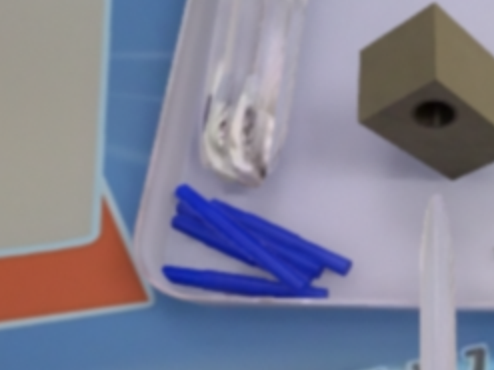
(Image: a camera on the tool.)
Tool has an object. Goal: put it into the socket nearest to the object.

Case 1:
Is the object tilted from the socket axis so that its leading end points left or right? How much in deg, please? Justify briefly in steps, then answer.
Leading end at (436, 197)
30 mm back along its center line: (437, 290)
If it were straight, that would be at (438, 289)
The difference has a component of 0.6 px left
At about 3.55 px/mm, that's 0.6 / 3.55 = 0.2 mm
Its tail end leans asin(0.2 / 30) = 0° that way
Final answer: 0°

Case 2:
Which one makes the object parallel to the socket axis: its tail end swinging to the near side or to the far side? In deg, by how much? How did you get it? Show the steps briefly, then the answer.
Leading end at (436, 197)
30 mm back along its center line: (437, 290)
If it were straight, that would be at (438, 289)
The difference has a component of 0.5 px to the far side
At about 1.32 px/mm, that's 0.5 / 1.32 = 0.4 mm
Its tail end leans asin(0.4 / 30) = 1° that way, so its leading end points to the near side
Final answer: near side, 1°

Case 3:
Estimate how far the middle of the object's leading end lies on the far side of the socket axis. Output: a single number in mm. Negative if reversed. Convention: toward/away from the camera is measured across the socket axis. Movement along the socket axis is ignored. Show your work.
Leading end at (436, 197), socket at (434, 114)
Gap along the axis ≈ 31.0 mm
Pushed straight in, it lands at (435, 111)
Its miss has a component of 3.0 px to the near side
Scale that way ≈ 1.98 px/mm
Offset = 3.0 / 1.98 = 1.5 mm
Final answer: -1.5

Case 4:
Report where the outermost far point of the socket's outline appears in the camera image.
(434, 126)

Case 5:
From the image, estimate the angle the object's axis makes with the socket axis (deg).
1°
